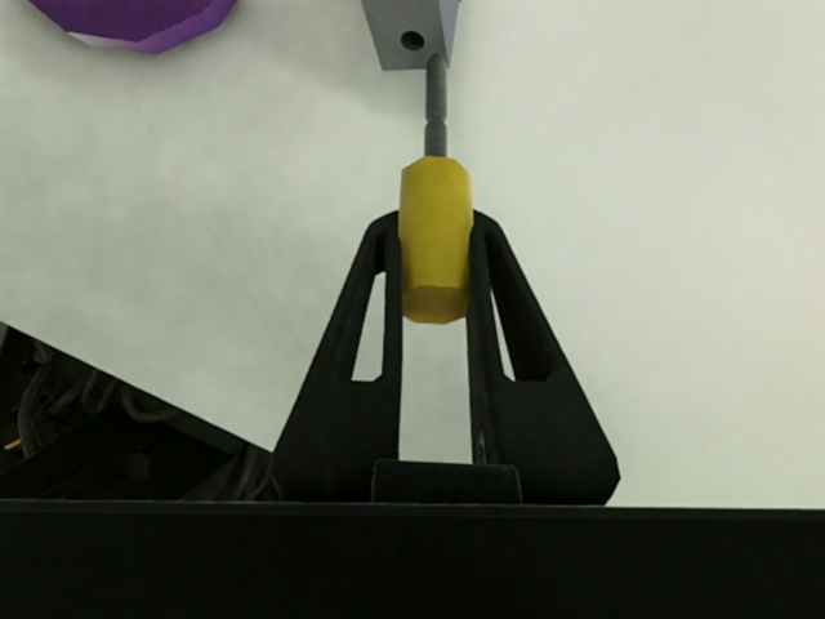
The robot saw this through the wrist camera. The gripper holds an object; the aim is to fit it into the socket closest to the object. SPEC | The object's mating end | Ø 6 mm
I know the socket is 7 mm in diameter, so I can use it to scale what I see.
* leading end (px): (436, 57)
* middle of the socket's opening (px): (412, 41)
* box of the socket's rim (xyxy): [400, 30, 424, 50]
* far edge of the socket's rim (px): (411, 50)
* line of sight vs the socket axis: 44°
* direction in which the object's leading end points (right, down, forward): [0.03, -0.88, 0.48]
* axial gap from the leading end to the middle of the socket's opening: 2.9 mm
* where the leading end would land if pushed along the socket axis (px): (437, 50)
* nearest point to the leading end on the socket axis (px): (411, 48)
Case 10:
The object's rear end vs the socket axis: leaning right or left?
right
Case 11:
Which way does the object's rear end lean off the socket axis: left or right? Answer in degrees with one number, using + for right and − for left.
5
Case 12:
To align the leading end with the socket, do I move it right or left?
left
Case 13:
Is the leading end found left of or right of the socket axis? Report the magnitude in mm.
7.7 mm right
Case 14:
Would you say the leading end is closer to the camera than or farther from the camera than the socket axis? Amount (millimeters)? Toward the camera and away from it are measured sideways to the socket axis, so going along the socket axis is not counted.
1.6 mm farther
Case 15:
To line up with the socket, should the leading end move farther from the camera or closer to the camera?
closer
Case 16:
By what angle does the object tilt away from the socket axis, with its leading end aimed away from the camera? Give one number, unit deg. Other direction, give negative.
11
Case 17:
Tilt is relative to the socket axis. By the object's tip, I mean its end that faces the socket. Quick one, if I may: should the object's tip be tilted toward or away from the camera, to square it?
Toward
